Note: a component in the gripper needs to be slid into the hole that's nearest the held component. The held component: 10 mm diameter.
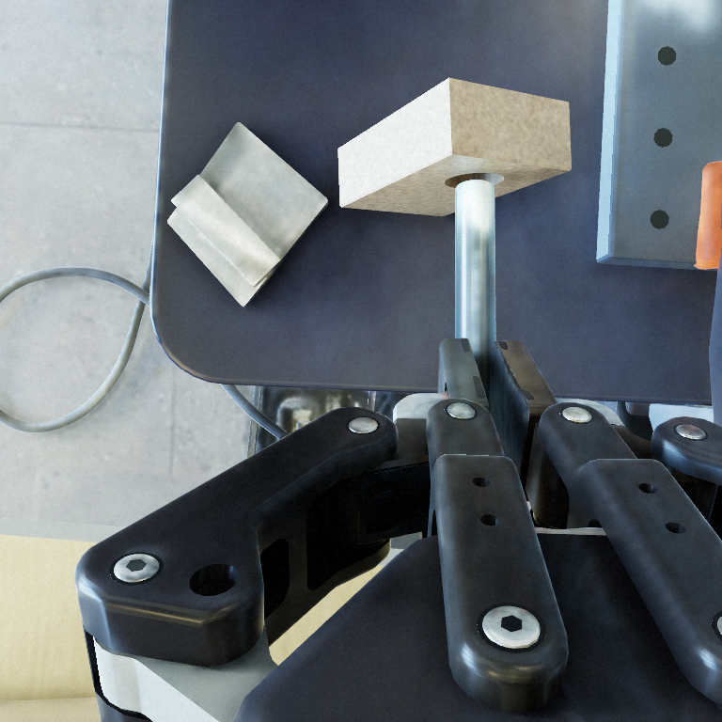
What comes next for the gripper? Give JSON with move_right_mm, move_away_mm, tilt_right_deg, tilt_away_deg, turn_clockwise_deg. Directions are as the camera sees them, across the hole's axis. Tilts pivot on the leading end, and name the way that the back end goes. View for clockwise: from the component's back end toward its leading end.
{"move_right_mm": -0.1, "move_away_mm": 5.3, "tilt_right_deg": 2, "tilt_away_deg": 10, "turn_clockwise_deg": 0}
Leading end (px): (474, 187)
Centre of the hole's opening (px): (474, 180)
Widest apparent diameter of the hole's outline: 60 px
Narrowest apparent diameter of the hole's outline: 15 px
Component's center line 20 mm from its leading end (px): (475, 261)
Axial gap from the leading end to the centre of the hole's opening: 3.0 mm
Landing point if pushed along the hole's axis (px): (474, 175)
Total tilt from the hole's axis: 10.3°
